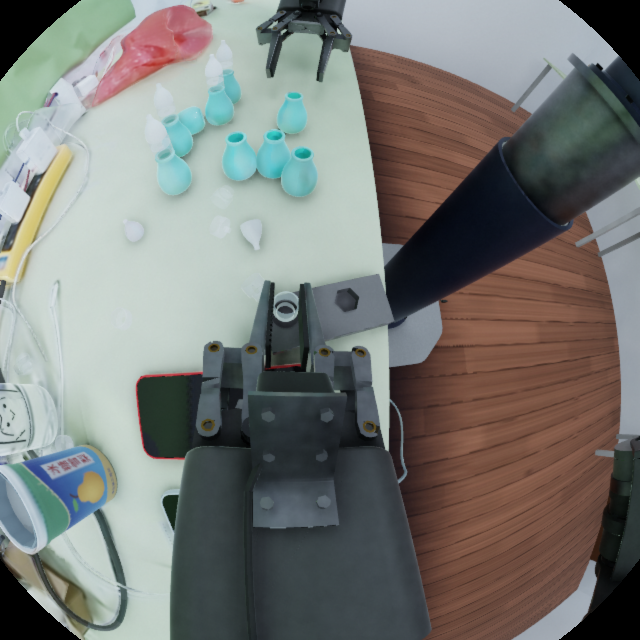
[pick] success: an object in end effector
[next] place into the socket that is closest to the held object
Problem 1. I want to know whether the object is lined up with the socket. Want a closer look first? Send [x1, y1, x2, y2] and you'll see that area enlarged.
[250, 250, 350, 350]
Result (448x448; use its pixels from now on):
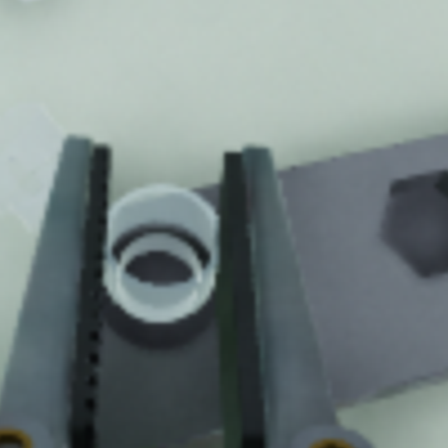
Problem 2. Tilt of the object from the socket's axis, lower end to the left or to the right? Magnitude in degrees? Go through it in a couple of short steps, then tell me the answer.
Lower end at [157, 286]
10 mm back along its center line: [160, 260]
If it were straight, that would be at [158, 273]
The difference has a component of 1.1 px to the right
At about 5.94 px/mm, that's 1.1 / 5.94 = 0.2 mm
Its top leans asin(0.2 / 10) = 1° that way, so its lower end points to the left
Final answer: 1 degree left
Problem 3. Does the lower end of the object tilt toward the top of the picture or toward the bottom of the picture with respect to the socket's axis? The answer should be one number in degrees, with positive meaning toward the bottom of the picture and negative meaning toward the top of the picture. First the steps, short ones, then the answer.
Lower end at [157, 286]
10 mm back along its center line: [160, 260]
If it were straight, that would be at [158, 273]
The difference has a component of 13.3 px toward the top of the picture
At about 5.78 px/mm, that's 13.3 / 5.78 = 2.3 mm
Its top leans asin(2.3 / 10) = 13° that way, so its lower end points toward the bottom of the picture
Final answer: 13
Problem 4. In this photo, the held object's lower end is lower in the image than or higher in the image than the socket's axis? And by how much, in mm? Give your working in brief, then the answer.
Lower end at [157, 286], socket at [158, 288]
Gap along the axis ≈ 2.5 mm
Pushed straight in, it lands at [157, 289]
Its miss has a component of 1.1 px toward the bottom of the picture
Scale that way ≈ 5.49 px/mm
Offset = 1.1 / 5.49 = 0.2 mm
Final answer: 0.2 mm lower
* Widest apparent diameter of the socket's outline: 126 px
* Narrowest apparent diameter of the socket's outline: 122 px
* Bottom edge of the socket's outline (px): [157, 350]
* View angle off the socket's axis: 13 degrees
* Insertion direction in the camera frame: [-0.14, 0.20, 0.97]
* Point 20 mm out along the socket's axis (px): [160, 261]
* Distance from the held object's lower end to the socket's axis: 0.3 mm
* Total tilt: 13 degrees
